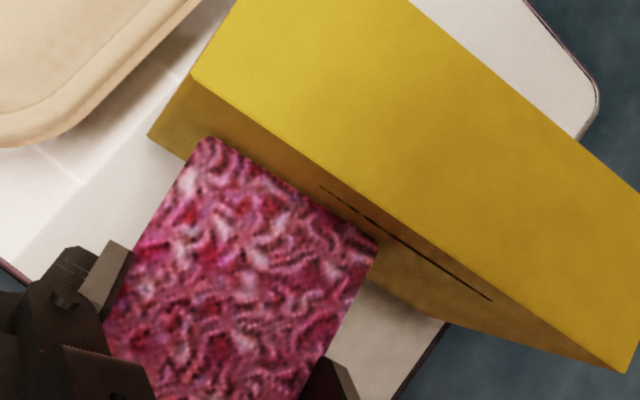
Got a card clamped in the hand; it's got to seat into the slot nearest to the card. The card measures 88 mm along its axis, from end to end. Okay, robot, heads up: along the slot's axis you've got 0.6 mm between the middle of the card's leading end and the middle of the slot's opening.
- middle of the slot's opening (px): [408, 246]
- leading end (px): [298, 190]
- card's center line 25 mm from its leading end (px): [250, 273]
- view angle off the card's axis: 81°
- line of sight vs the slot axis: 78°
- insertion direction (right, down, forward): [0.49, -0.85, 0.21]
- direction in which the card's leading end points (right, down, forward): [0.49, -0.86, 0.16]
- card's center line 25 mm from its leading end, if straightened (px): [249, 272]
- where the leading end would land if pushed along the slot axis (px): [299, 188]
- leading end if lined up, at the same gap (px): [407, 248]
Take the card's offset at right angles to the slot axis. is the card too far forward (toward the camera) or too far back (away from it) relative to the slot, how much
too far back, 3 mm
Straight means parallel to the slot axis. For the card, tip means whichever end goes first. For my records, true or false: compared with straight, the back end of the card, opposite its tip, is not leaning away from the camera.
False
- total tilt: 3°
